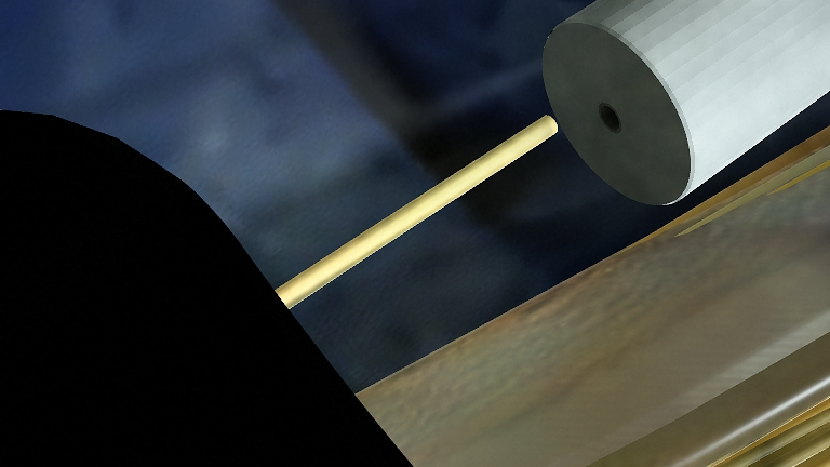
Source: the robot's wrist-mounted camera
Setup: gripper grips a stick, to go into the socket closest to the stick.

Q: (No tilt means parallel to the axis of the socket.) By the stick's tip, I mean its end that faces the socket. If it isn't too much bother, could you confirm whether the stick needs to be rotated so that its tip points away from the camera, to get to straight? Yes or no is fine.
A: No
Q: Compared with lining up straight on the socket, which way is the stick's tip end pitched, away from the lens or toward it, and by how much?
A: Away from the lens, 5°
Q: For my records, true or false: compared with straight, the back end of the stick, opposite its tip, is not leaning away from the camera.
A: True
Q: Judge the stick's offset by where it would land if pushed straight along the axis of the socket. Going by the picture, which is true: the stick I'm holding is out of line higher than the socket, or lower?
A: higher
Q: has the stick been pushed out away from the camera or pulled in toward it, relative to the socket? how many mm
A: pulled in toward the camera, 3.7 mm
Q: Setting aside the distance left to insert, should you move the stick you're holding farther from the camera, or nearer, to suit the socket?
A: Farther
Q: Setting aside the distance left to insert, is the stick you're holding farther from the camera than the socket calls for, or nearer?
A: Nearer
